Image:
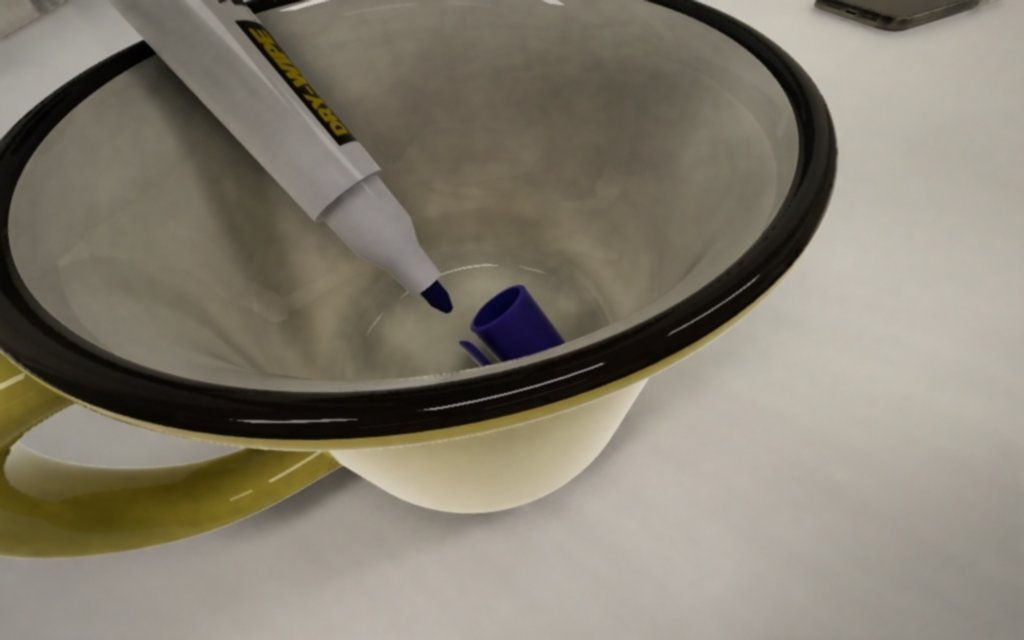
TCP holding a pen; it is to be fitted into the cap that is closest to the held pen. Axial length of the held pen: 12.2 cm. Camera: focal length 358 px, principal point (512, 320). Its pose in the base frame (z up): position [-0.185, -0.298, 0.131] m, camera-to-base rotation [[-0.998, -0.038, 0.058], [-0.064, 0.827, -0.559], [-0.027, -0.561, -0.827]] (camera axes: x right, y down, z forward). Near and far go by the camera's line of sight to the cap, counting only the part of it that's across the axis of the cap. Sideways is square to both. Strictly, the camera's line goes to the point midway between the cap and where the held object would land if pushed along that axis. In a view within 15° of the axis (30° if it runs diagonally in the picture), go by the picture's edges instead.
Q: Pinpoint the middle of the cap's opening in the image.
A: (496, 306)
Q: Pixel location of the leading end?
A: (450, 312)
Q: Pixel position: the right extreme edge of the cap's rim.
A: (518, 288)
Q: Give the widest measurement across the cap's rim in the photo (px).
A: 58 px
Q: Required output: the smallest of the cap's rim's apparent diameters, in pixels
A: 18 px
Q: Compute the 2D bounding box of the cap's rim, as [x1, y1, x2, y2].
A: [473, 287, 520, 327]
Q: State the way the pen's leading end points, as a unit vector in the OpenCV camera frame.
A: [0.58, 0.73, 0.36]
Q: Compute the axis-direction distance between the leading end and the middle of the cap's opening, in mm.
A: 6.7 mm
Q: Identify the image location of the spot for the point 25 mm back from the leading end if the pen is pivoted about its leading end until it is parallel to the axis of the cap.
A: (362, 213)
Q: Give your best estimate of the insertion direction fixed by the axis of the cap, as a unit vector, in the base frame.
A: [-0.59, 0.35, -0.72]
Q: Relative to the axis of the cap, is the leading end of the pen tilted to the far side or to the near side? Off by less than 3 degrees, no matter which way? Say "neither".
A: neither
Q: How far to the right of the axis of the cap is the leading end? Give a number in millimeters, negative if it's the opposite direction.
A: -8.3
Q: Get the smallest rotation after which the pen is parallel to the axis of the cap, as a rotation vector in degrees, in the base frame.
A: [-1, 0, 0]
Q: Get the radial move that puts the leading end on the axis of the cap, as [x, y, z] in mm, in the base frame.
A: [-4.9, -7.4, 0.4]
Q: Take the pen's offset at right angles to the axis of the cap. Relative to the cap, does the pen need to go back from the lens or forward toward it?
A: Back from the lens, 3.3 mm.
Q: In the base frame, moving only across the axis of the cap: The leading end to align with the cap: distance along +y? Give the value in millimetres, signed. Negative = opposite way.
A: -7.4
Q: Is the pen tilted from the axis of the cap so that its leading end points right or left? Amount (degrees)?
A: left, 0.4 degrees
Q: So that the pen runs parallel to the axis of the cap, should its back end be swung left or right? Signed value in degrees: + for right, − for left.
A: -0.4
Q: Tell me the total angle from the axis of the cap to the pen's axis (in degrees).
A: 0.7 degrees
